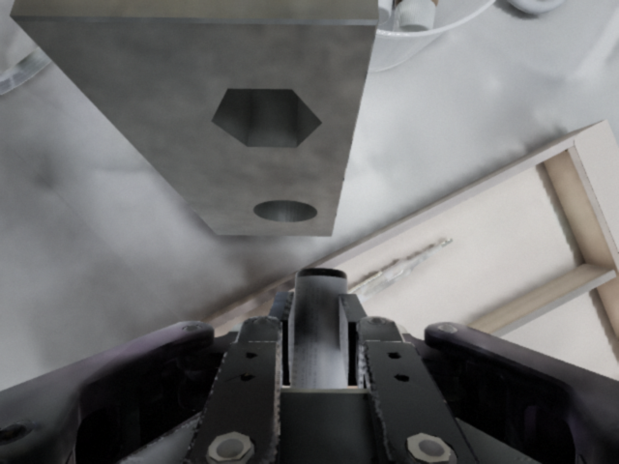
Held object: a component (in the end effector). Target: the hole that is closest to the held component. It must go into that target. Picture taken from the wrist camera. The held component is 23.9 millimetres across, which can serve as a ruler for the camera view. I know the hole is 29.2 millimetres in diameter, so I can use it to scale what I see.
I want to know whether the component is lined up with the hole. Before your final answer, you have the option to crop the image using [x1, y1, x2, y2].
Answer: [200, 180, 480, 460]
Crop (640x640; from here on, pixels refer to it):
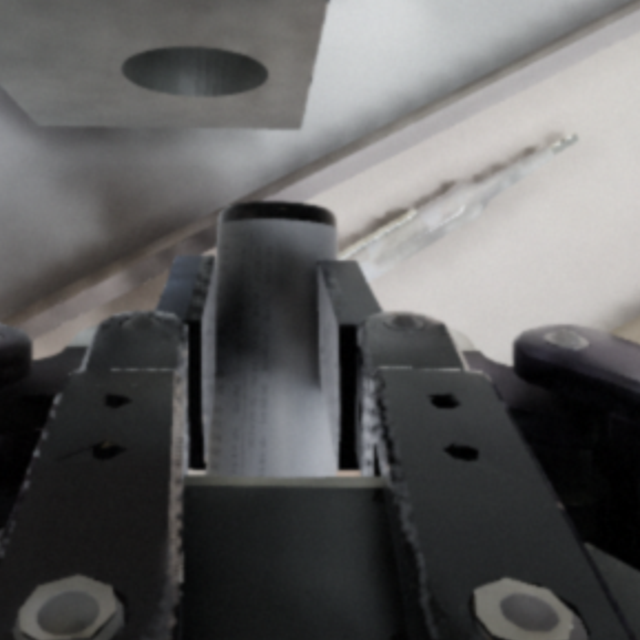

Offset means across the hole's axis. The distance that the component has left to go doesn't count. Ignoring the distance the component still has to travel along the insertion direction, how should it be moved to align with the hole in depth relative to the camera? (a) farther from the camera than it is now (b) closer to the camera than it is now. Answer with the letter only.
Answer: b

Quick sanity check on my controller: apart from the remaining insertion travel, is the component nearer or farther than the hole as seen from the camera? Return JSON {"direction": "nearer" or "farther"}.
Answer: {"direction": "farther"}

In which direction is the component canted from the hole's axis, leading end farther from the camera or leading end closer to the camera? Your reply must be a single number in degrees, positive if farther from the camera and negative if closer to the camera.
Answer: 0
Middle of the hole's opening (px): [195, 73]
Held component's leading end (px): [278, 210]
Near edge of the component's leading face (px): [281, 199]
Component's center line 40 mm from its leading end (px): [272, 423]
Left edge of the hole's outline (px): [121, 72]
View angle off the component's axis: 80 deg
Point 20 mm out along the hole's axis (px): [191, 171]
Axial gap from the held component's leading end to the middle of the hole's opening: 25.8 mm
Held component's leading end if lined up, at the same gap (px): [190, 201]
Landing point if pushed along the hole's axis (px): [279, 88]
